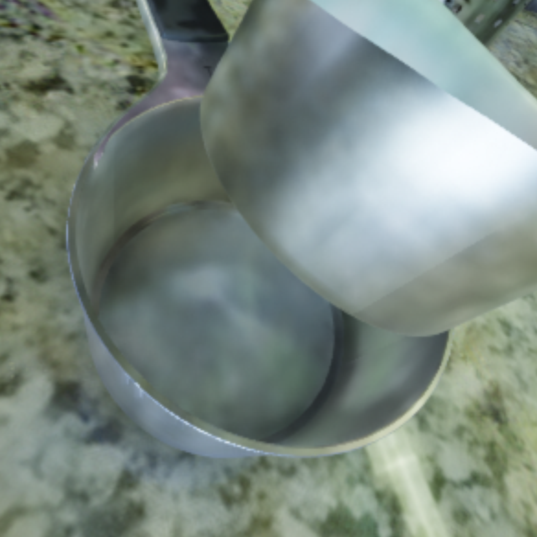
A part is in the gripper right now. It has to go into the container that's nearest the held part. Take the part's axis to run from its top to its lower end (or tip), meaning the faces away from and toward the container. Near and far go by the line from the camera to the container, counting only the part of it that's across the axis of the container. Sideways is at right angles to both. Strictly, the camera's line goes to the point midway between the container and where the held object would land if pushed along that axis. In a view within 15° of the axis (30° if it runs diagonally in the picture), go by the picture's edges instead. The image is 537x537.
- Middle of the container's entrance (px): [284, 227]
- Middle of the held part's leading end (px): [333, 192]
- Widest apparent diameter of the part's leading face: 330 px
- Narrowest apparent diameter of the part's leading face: 141 px
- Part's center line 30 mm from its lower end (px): [455, 76]
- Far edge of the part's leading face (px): [358, 148]
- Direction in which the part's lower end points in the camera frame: [-0.57, 0.62, 0.54]
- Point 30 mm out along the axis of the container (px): [354, 131]
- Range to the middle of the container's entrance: 9.1 cm
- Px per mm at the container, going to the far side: 3.4
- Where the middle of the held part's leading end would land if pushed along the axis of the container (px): [308, 224]
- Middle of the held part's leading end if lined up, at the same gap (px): [308, 195]

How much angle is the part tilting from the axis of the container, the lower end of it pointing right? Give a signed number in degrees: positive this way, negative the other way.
-8

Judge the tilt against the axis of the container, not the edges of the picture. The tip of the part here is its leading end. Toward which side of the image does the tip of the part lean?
Left

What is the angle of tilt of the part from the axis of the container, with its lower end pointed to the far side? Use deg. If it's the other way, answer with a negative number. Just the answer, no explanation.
-17

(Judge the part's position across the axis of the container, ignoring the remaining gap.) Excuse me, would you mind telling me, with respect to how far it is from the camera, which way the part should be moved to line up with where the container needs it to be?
Nearer the camera

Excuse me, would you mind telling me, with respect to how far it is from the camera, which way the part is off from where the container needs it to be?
Too far from the camera
